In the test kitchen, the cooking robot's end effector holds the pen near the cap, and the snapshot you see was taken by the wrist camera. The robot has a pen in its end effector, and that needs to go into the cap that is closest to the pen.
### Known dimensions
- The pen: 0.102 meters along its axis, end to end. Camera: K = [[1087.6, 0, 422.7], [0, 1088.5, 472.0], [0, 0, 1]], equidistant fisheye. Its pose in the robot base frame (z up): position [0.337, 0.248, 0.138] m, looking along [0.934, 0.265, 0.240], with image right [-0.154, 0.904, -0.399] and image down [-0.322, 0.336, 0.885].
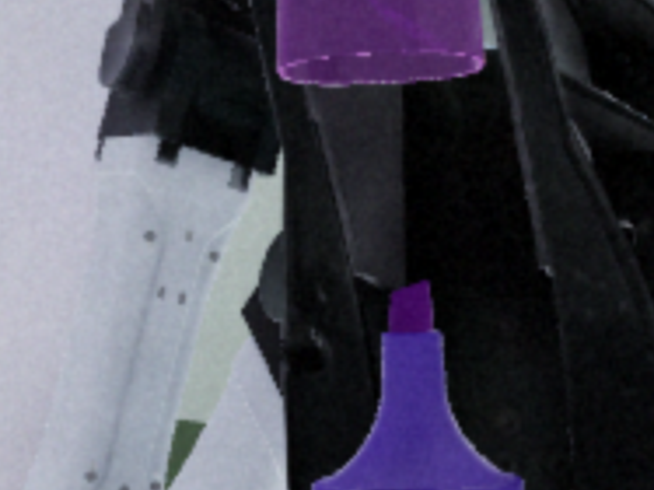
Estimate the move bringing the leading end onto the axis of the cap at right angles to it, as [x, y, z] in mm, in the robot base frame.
[0.9, -2.7, 1.4]
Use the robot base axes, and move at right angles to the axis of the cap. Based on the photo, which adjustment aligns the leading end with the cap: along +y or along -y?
-y
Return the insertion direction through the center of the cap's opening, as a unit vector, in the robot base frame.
[0.21, -0.39, -0.90]
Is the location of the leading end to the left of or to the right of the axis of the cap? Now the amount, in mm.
Right, 3 mm
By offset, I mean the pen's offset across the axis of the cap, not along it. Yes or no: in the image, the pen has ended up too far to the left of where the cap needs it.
No
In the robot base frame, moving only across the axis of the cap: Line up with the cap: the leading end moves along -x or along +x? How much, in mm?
+x, 1 mm
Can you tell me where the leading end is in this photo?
[410, 280]
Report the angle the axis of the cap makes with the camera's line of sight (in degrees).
76 degrees
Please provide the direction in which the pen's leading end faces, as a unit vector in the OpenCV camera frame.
[-0.03, -0.99, -0.16]
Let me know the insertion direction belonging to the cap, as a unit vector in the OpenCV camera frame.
[-0.03, -0.99, -0.12]
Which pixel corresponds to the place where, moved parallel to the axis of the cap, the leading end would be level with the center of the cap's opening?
[404, 66]
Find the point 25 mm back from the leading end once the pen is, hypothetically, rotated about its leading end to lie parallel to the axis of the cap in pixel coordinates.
[416, 475]
